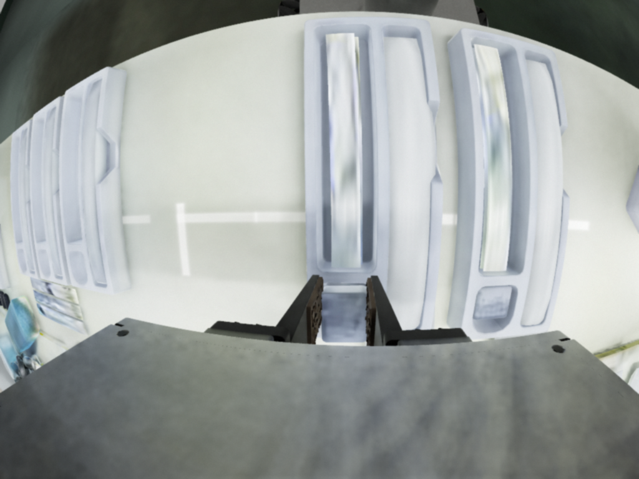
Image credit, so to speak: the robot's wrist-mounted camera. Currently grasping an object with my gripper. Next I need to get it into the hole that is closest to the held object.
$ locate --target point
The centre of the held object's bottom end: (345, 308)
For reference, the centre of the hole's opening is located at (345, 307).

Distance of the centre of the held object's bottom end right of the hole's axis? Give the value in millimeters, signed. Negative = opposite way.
0.1

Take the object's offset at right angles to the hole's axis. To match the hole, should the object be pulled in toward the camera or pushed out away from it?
Pushed out

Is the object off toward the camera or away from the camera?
toward the camera

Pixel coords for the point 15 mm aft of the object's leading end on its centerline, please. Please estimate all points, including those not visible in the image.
(344, 317)

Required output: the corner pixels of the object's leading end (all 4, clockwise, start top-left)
(323, 285), (366, 284), (366, 331), (324, 331)

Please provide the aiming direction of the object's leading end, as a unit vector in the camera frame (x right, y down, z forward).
[0.13, -0.10, 0.99]

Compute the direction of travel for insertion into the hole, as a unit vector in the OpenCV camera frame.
[0.14, -0.18, 0.97]

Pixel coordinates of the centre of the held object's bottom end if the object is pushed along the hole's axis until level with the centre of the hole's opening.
(346, 298)

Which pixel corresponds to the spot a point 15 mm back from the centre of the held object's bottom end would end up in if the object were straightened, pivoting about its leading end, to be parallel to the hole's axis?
(344, 319)
